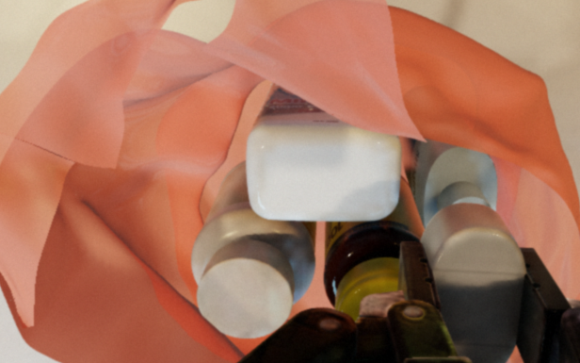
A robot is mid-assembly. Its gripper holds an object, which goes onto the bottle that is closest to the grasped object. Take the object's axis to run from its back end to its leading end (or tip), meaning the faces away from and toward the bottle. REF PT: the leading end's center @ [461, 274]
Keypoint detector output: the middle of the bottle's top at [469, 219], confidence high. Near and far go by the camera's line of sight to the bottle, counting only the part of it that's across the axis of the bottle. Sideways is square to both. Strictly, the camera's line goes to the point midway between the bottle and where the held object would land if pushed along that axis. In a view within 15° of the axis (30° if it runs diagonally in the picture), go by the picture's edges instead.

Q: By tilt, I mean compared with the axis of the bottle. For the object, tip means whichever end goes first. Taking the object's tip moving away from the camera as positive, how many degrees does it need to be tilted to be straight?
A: -7°
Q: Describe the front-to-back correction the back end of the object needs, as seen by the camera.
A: Leaning away from the camera
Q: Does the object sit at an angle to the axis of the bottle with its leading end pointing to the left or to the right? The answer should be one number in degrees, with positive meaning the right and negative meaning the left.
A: 0
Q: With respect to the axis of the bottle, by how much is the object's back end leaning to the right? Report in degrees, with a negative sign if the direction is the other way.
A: 0
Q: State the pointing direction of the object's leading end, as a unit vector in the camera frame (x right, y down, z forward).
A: [0.02, -0.26, 0.96]
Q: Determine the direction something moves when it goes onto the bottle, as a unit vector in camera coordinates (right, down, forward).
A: [-0.04, -0.37, 0.93]
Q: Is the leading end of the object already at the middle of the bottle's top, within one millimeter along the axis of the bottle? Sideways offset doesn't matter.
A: no
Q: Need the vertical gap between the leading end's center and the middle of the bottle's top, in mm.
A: 34.3
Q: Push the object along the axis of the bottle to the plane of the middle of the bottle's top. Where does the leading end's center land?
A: [441, 221]
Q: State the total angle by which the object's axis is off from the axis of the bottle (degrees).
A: 7
